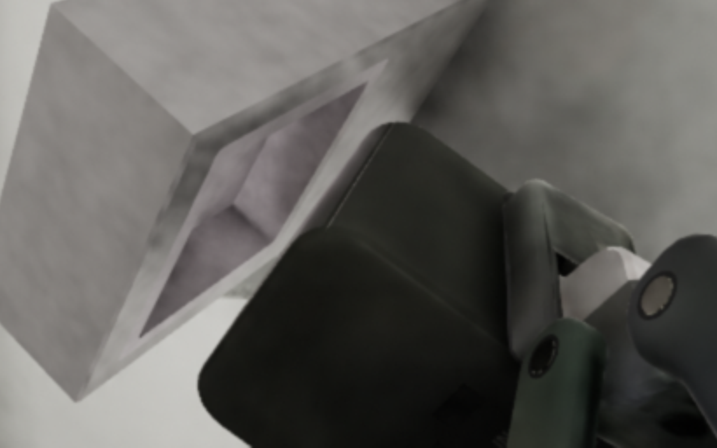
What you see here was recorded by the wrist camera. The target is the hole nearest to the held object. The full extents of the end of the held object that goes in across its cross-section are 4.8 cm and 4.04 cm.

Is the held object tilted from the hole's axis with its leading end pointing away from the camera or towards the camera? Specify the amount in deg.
Towards, 12°
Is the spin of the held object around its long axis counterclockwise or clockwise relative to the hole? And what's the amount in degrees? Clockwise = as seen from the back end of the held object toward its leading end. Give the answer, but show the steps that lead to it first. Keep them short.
Across its leading end, its midline runs from (236, 311) to (347, 163)
Matched to the hole, that would run from (242, 303) to (341, 171)
So it's rolled about 8° clockwise
So: Clockwise, 8°
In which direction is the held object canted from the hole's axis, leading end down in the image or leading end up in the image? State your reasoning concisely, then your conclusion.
Leading end at (288, 242)
30 mm back along its center line: (428, 344)
If it were straight, that would be at (418, 364)
The difference has a component of 21.5 px up in the image
At about 5.95 px/mm, that's 21.5 / 5.95 = 3.6 mm
Its back end leans asin(3.6 / 30) = 7° that way, so its leading end points down in the image
So: Down
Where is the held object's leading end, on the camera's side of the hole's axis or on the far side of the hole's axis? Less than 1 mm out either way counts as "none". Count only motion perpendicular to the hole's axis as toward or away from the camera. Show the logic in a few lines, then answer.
Leading end at (288, 242), hole at (254, 208)
Gap along the axis ≈ 10.9 mm
Pushed straight in, it lands at (243, 201)
Its miss has a component of 13.5 px towards the camera
Scale that way ≈ 1.44 px/mm
Offset = 13.5 / 1.44 = 9.4 mm
So: Camera's side
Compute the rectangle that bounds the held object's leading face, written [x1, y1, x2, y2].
[187, 115, 379, 382]
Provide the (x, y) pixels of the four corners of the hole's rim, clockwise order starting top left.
(225, 160), (370, 78), (274, 241), (137, 339)
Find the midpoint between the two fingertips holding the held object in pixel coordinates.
(473, 316)
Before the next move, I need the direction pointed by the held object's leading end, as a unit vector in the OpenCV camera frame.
[-0.81, -0.59, -0.02]
